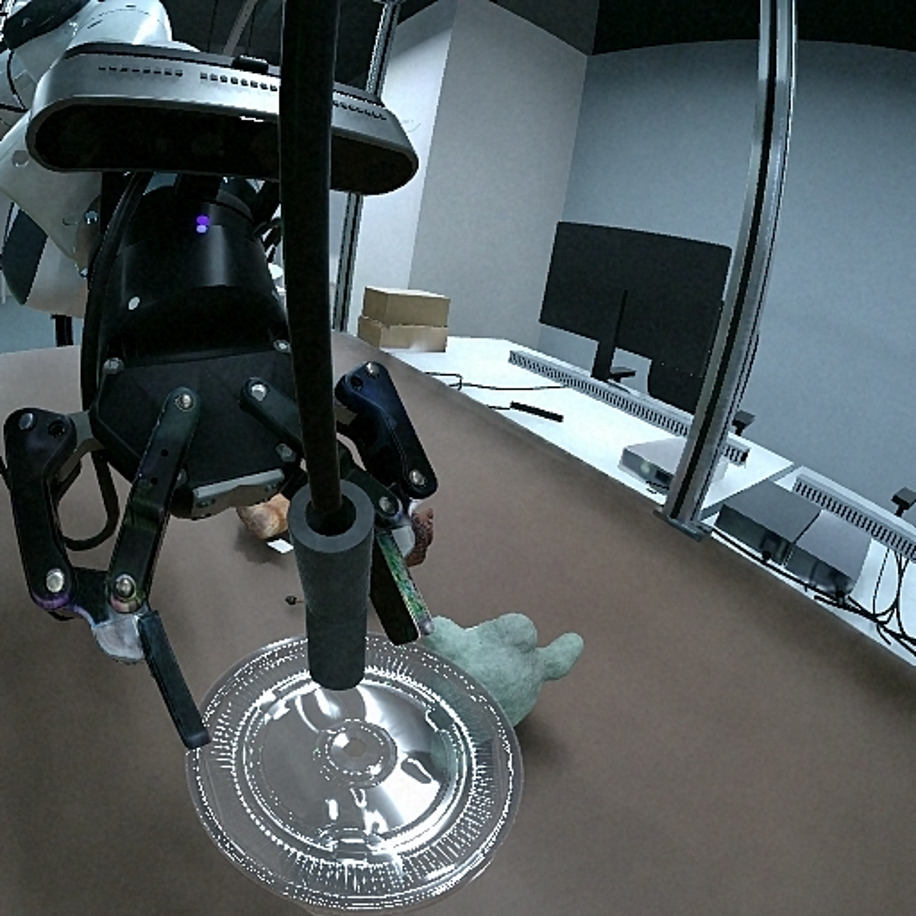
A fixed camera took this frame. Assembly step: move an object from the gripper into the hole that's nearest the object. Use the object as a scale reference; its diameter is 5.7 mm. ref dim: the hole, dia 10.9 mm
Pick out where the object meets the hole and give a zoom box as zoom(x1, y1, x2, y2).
zoom(200, 380, 440, 620)
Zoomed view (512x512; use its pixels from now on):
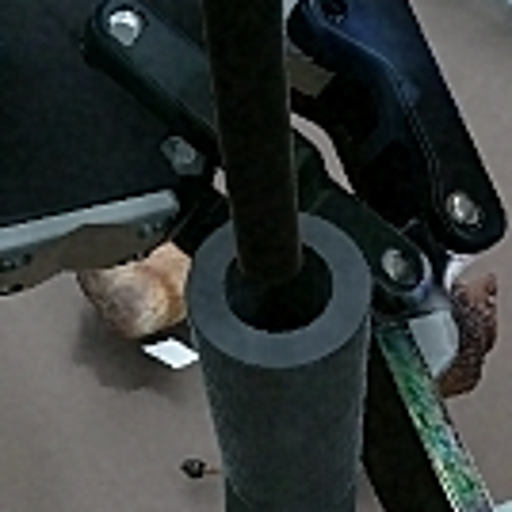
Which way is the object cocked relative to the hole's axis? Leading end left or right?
right
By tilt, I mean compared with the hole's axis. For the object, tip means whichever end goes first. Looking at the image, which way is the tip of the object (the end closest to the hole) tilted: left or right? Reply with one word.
right
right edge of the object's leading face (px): [303, 257]
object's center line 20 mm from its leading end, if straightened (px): [263, 110]
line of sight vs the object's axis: 38°
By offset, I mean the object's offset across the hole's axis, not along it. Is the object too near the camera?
Yes
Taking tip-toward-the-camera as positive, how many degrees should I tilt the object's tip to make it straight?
-4 degrees
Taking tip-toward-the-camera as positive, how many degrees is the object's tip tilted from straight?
4 degrees
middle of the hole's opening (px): [278, 284]
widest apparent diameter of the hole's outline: 111 px
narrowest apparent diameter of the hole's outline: 94 px
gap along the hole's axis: 9.3 mm
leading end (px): [270, 260]
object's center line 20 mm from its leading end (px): [251, 96]
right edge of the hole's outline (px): [333, 281]
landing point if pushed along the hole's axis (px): [274, 313]
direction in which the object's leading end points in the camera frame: [-0.13, 0.68, 0.72]
